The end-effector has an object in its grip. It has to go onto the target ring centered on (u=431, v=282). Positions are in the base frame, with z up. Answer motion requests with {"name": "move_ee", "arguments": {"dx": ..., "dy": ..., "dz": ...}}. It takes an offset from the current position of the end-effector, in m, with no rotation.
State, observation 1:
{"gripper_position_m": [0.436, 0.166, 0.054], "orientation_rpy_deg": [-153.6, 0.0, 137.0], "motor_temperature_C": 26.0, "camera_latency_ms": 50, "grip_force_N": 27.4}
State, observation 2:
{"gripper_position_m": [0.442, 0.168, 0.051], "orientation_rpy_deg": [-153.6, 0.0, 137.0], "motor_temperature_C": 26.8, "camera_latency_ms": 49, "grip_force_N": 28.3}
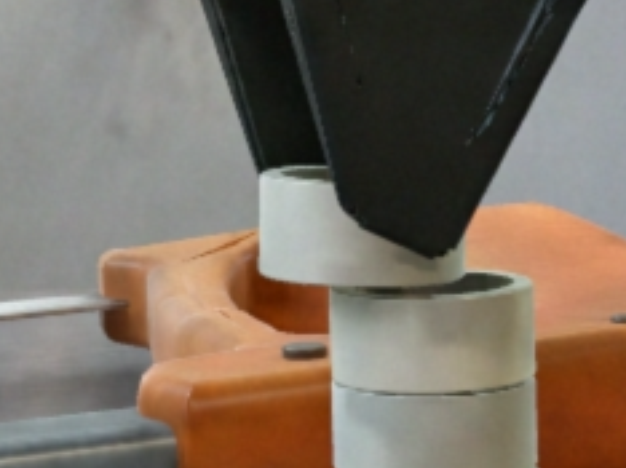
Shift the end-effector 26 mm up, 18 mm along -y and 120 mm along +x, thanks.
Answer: {"name": "move_ee", "arguments": {"dx": 0.120, "dy": -0.018, "dz": 0.026}}
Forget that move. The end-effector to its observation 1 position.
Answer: {"name": "move_ee", "arguments": {"dx": -0.006, "dy": -0.002, "dz": 0.003}}
